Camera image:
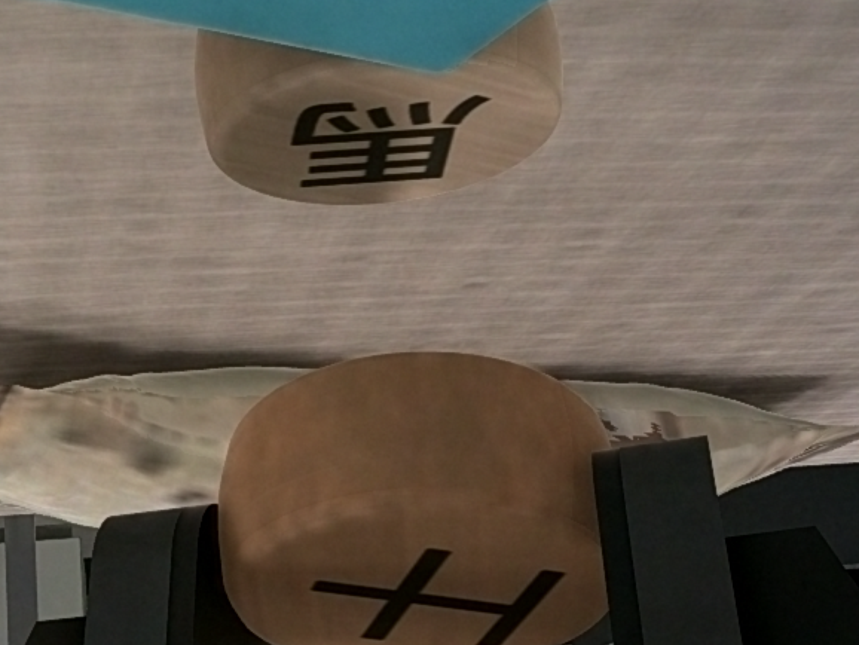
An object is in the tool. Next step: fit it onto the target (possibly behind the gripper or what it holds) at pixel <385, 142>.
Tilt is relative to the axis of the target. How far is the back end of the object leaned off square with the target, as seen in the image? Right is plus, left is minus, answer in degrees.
-3°
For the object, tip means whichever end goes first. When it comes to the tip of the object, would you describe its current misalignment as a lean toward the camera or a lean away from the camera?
Away
